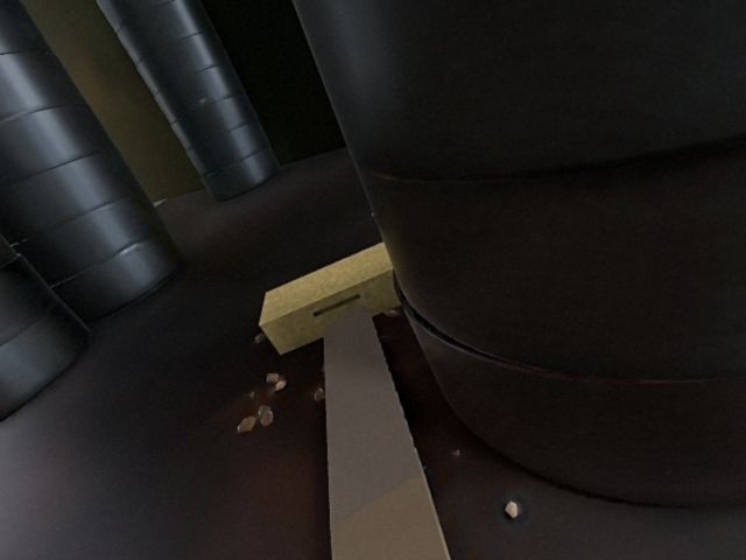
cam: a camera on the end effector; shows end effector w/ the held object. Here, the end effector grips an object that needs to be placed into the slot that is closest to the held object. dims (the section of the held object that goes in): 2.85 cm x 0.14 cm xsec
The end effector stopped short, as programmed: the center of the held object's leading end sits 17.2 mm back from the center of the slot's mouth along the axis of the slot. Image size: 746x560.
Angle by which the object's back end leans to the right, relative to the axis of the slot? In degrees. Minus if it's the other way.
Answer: 1
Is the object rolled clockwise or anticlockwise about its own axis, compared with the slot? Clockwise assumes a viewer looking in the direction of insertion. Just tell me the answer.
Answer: Anticlockwise
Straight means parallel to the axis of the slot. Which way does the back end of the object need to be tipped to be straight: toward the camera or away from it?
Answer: The back end needs to be tipped away from the camera.
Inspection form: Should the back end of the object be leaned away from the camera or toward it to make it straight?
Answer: The back end should be leaned 7° away from the camera.
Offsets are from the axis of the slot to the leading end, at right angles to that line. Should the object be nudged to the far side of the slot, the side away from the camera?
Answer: Yes
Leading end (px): (344, 315)
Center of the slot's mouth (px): (336, 305)
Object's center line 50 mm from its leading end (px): (353, 366)
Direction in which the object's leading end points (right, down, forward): [-0.15, -0.36, 0.92]
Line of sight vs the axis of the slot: 32 degrees
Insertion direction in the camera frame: [-0.14, -0.47, 0.87]
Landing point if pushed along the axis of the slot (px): (342, 299)
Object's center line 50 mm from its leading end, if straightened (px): (352, 378)
